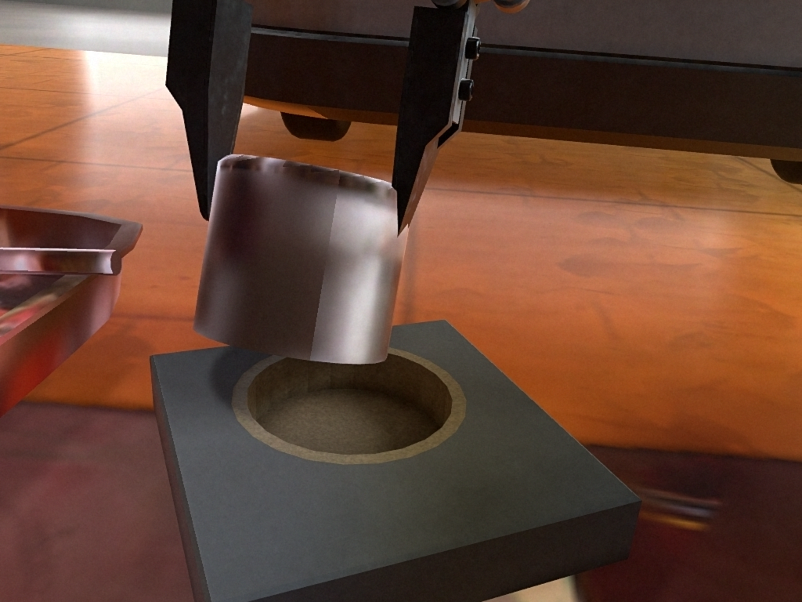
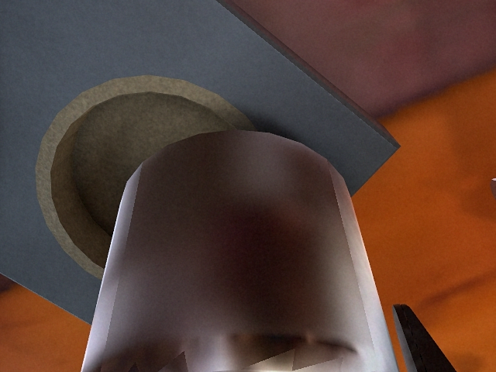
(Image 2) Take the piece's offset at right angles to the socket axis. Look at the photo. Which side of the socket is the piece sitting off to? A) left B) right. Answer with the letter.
B
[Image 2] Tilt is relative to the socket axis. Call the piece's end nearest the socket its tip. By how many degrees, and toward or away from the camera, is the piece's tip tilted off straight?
18 degrees, toward the camera.
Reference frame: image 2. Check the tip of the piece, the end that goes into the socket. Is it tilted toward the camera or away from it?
Toward the camera
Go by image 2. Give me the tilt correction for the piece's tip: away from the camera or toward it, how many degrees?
Away from the camera, 18°
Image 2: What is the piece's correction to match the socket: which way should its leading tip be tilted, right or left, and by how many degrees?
Right, 9 degrees
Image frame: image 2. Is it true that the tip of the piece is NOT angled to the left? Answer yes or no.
no
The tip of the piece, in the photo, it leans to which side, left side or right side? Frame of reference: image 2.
left
